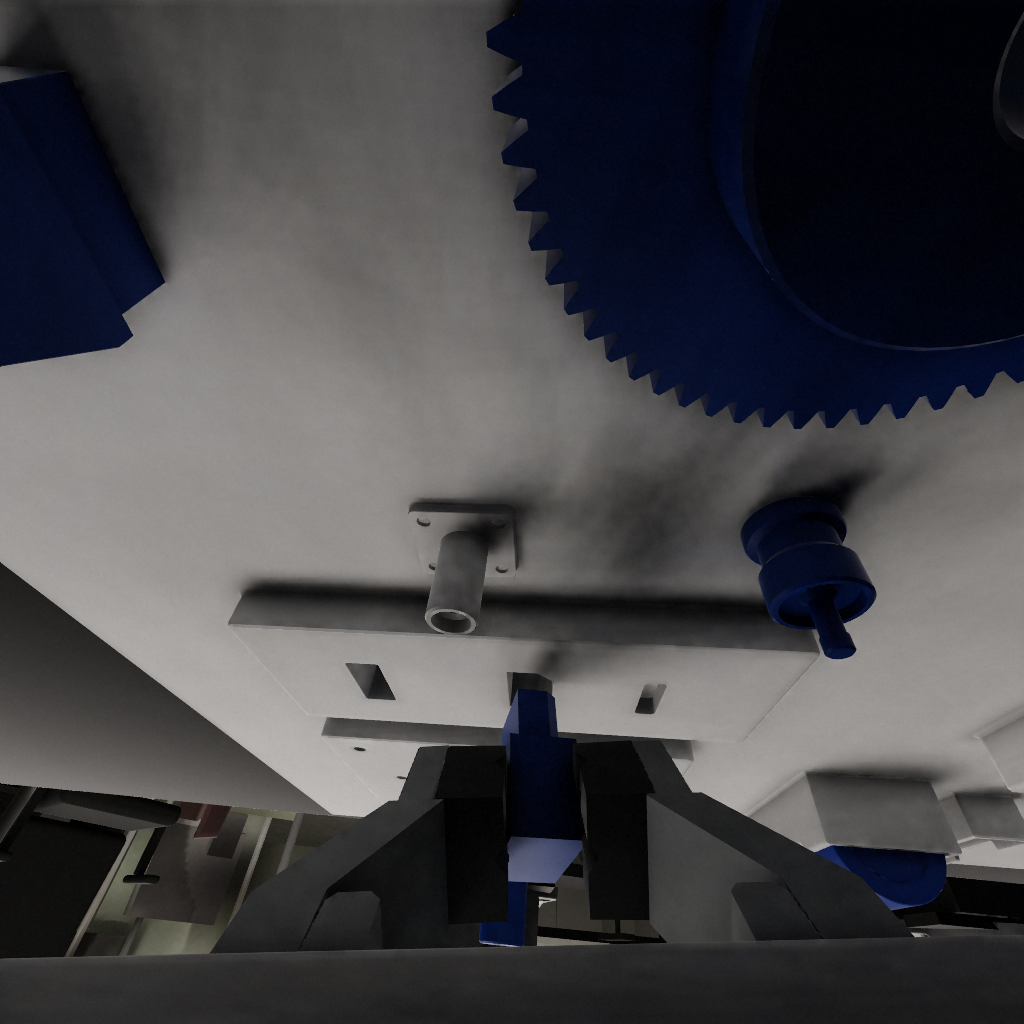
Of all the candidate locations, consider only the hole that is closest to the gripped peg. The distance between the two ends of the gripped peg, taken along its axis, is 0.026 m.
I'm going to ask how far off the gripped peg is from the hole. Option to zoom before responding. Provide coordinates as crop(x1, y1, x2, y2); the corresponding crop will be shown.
crop(380, 600, 690, 910)
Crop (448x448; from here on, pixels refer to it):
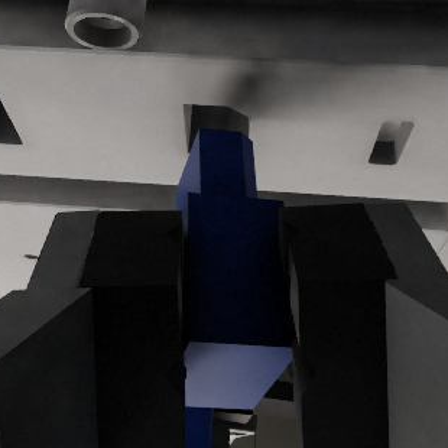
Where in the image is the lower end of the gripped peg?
(214, 162)
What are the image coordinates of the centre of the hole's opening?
(217, 132)
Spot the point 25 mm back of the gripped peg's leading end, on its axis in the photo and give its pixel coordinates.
(223, 364)
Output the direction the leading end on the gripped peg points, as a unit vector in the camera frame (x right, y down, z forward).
[-0.01, -0.62, 0.79]
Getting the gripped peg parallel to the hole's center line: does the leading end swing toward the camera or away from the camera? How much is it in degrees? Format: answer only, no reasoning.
toward, 8.9 degrees
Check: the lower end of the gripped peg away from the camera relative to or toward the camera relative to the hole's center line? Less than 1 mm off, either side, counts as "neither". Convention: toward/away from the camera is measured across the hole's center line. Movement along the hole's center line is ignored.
toward
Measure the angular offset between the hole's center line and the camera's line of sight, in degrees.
67.1 degrees
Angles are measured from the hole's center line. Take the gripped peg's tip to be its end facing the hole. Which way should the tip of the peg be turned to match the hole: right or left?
Right
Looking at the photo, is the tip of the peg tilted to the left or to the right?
To the left.
